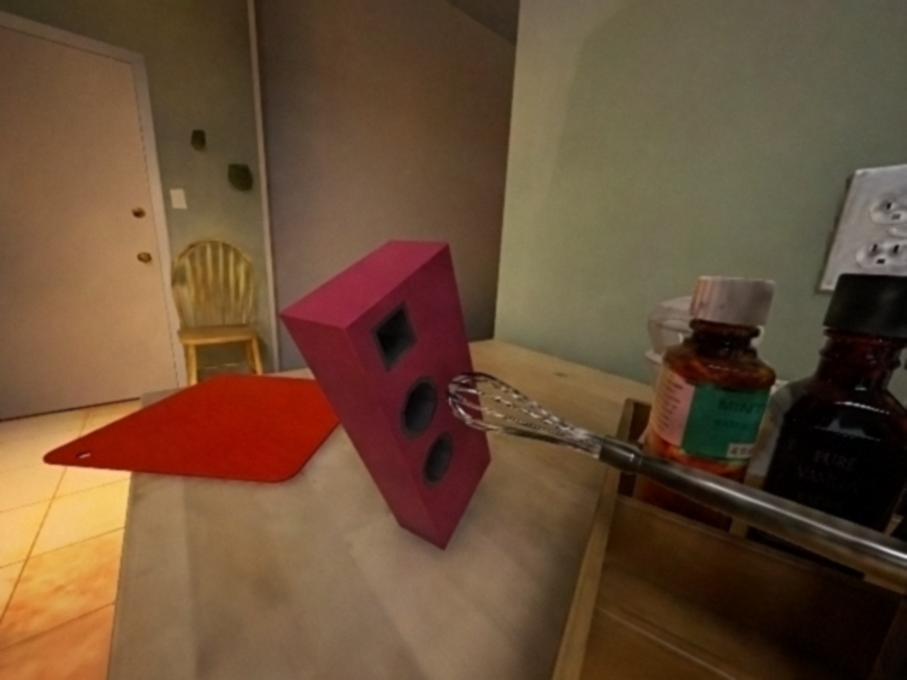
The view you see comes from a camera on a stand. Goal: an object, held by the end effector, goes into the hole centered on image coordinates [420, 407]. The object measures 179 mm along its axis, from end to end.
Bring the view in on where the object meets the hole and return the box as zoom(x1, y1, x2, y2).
zoom(340, 250, 670, 580)
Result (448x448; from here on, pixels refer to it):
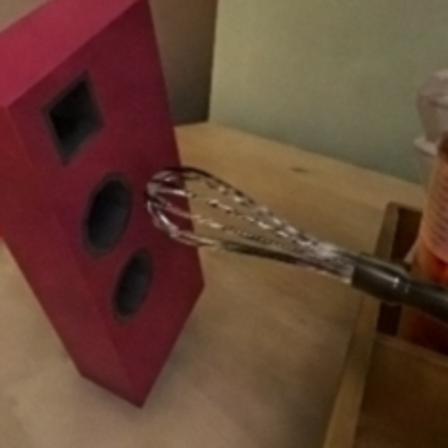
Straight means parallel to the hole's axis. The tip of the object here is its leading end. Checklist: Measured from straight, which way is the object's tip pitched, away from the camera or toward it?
The tip is pitched 2° away from the camera.
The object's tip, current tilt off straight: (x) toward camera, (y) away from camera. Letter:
y
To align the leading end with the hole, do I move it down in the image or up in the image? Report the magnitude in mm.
down, 10.4 mm
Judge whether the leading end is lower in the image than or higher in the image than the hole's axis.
higher
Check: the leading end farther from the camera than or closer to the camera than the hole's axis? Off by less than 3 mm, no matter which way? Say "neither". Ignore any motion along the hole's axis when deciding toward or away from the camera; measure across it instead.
closer
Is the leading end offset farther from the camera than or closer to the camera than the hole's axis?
closer
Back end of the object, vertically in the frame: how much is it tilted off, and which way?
5°, down
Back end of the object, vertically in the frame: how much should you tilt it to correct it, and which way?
5°, up
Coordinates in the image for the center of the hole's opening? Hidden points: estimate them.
(109, 214)
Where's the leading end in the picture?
(149, 189)
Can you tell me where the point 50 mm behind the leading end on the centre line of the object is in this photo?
(332, 259)
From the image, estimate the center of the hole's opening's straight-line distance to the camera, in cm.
14.7 cm
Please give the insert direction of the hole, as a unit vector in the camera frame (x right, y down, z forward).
[-0.85, -0.17, 0.49]
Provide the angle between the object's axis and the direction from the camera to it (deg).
60 deg
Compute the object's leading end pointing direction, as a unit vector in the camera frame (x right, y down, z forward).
[-0.81, -0.24, 0.53]
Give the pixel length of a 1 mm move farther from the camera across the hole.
1.7
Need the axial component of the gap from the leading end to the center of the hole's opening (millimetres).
15.7 mm
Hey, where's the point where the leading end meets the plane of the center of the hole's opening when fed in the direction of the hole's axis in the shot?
(104, 176)
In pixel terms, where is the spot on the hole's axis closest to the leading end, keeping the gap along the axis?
(152, 229)
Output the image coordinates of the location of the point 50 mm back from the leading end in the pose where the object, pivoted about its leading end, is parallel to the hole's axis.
(338, 242)
